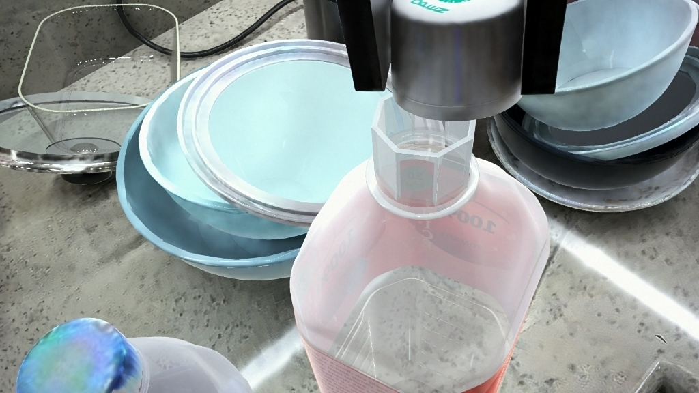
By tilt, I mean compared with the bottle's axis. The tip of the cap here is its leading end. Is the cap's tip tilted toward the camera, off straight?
Yes.

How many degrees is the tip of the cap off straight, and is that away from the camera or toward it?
14°, toward the camera

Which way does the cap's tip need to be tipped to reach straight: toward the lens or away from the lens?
Away from the lens, by 14°.

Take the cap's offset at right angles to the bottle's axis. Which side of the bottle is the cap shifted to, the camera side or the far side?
The far side, 4 mm.

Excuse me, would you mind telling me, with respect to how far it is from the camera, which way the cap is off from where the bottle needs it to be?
Too far from the camera

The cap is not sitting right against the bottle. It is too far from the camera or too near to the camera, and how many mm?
Too far from the camera, by 4 mm.

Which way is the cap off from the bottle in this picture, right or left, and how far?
Right, 8 mm

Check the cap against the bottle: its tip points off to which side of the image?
Right

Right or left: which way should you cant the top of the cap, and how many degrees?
Right, 3 degrees

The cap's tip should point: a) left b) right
a
